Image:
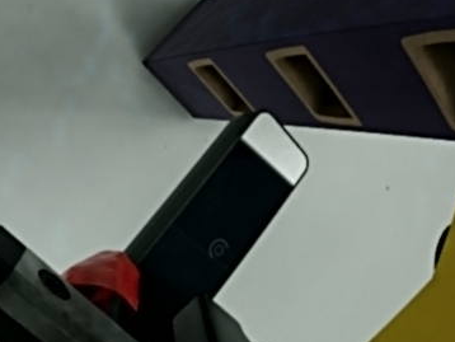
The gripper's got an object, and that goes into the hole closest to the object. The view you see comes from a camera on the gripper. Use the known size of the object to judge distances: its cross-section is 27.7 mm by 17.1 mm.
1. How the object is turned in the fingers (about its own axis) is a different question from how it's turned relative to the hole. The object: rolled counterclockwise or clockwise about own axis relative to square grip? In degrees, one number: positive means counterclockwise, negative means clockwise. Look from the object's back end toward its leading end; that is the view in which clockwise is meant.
-10
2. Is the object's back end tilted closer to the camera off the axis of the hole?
Yes
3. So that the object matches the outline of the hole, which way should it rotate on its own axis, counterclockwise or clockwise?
Clockwise
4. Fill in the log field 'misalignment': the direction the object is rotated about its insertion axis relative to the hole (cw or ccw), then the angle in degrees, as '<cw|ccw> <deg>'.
ccw 4
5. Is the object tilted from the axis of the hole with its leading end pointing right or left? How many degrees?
Left, 1°
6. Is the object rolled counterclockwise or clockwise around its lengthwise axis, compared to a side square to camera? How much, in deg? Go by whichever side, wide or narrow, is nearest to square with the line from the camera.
Clockwise, 26°
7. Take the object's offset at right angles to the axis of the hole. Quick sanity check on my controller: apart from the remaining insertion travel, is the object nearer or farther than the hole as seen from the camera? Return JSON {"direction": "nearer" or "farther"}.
{"direction": "nearer"}
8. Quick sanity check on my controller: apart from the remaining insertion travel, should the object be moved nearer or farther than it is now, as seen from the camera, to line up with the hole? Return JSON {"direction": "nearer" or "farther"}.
{"direction": "farther"}
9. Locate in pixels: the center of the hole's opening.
[312, 87]
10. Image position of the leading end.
[275, 134]
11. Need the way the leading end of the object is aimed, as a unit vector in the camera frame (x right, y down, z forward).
[0.62, -0.73, 0.28]
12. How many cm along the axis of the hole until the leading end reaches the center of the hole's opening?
2.4 cm
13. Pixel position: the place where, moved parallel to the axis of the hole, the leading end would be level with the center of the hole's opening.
[313, 85]
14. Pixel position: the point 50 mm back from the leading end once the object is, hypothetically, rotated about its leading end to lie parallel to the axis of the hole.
[181, 250]
